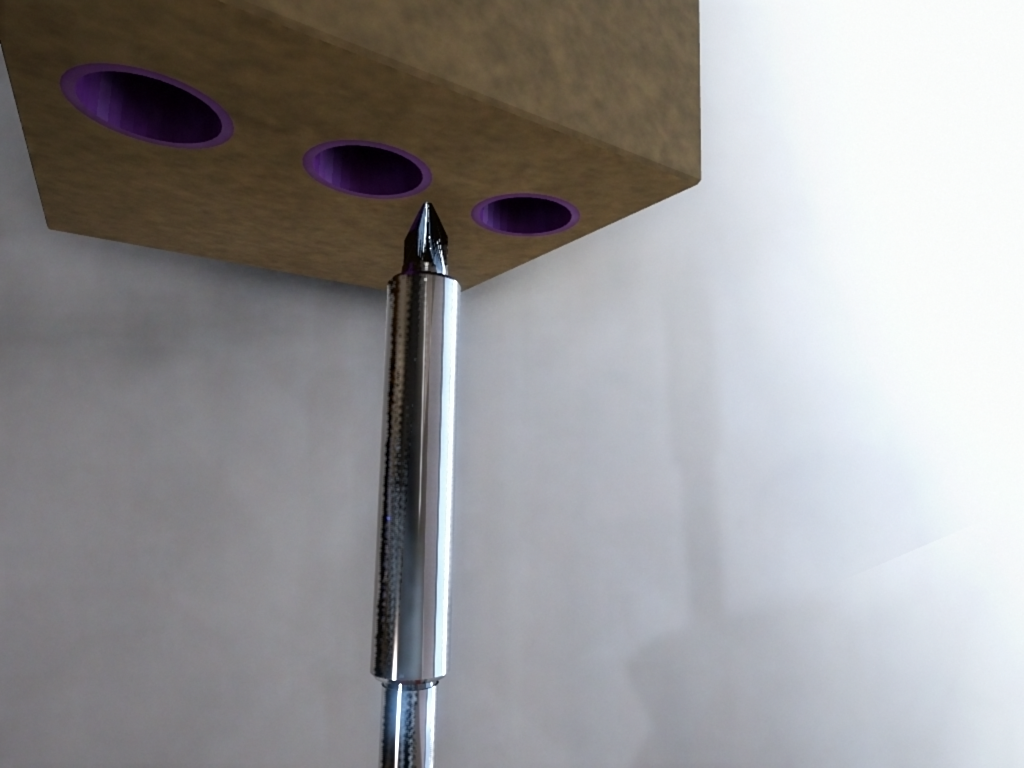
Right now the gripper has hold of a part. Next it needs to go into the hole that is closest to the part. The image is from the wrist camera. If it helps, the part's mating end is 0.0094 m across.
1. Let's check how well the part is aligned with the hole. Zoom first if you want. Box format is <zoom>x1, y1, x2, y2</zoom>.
<zoom>240, 40, 640, 440</zoom>
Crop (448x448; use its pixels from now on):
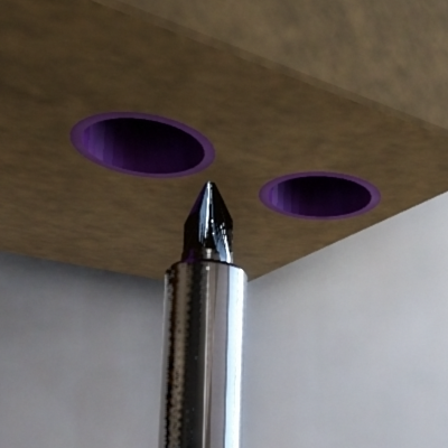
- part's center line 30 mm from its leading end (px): (200, 433)
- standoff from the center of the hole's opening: 5 mm
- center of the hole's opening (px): (144, 148)
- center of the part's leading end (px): (209, 183)
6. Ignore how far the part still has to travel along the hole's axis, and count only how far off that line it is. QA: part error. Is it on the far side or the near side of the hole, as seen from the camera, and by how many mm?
Near side, 4 mm
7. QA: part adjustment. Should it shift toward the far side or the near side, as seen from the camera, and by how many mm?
Far side, 4 mm
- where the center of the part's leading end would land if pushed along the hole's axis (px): (211, 140)
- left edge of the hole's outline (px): (81, 140)
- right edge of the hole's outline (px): (204, 155)
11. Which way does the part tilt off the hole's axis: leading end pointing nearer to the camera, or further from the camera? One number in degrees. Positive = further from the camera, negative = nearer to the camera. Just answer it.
3
